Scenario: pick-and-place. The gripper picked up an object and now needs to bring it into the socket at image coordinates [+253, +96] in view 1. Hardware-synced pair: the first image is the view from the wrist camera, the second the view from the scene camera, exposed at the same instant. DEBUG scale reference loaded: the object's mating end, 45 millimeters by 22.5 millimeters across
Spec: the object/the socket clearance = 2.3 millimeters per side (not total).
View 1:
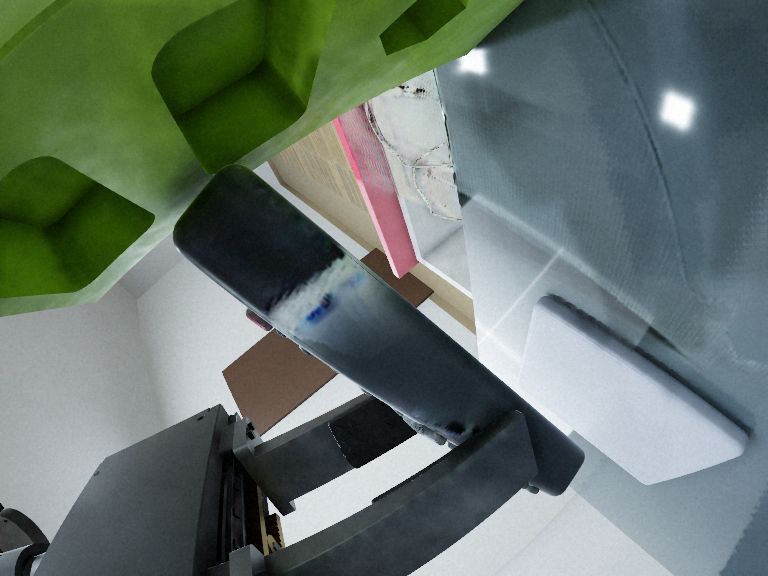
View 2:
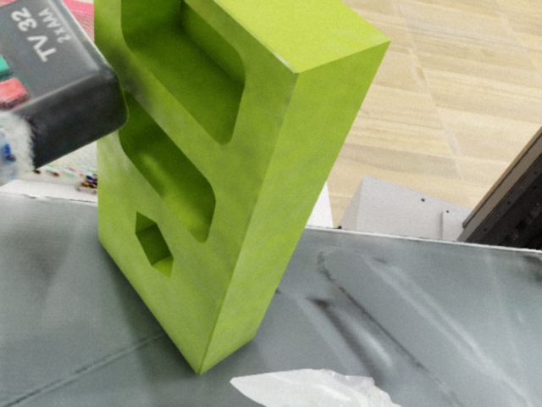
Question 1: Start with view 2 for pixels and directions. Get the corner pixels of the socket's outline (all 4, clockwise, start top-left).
(119, 81), (218, 192), (204, 250), (118, 145)

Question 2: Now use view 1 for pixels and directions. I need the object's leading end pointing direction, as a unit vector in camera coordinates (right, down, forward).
[-0.73, -0.60, -0.33]

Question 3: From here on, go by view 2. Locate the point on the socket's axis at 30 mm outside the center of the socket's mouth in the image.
(67, 205)

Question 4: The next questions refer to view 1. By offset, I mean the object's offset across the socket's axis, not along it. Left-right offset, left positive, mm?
20.7 mm

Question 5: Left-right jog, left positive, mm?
-20.7 mm

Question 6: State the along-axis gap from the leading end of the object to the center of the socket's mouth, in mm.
3.1 mm

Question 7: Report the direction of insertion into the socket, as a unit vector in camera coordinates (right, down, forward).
[-0.58, -0.79, -0.21]

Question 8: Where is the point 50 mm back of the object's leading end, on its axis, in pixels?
(355, 326)

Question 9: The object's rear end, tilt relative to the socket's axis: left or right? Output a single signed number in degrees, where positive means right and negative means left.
14

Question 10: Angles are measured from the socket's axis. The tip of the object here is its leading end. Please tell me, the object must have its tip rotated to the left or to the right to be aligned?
To the right.

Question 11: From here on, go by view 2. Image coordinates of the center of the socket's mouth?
(162, 166)

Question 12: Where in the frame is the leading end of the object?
(94, 54)

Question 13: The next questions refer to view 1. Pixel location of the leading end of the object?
(208, 209)

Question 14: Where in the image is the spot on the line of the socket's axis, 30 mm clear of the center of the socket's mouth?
(355, 233)

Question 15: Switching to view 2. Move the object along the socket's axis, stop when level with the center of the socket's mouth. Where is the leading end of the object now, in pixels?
(104, 51)

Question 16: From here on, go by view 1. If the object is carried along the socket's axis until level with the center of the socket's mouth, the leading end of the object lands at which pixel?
(201, 200)

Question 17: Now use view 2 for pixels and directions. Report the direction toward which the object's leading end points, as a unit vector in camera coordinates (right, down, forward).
[0.82, -0.48, 0.32]

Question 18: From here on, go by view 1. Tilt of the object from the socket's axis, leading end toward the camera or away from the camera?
Toward

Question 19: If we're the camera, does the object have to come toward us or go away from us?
toward us

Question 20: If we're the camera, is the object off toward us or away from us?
away from us
